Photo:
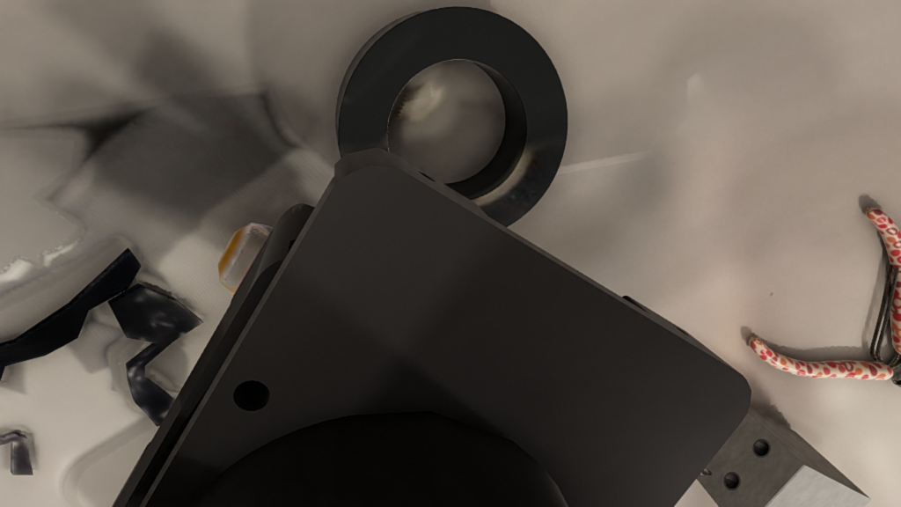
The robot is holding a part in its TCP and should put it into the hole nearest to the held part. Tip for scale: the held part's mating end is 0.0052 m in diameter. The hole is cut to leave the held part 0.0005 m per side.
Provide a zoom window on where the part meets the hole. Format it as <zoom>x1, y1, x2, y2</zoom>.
<zoom>660, 407, 760, 507</zoom>
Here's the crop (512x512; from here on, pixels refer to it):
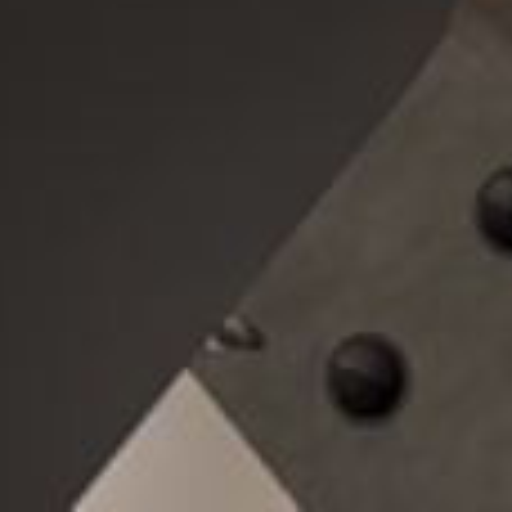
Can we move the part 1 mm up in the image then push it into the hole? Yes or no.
Yes. It's already straight, so go ahead.
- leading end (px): [259, 341]
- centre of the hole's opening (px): [367, 379]
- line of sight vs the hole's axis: 36°
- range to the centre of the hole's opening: 27.9 cm
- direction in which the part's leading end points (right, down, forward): [0.81, 0.44, 0.38]
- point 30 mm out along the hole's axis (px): [119, 265]
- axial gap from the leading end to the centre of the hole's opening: 13 mm
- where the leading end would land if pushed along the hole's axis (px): [362, 389]
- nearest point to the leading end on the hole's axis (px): [264, 332]
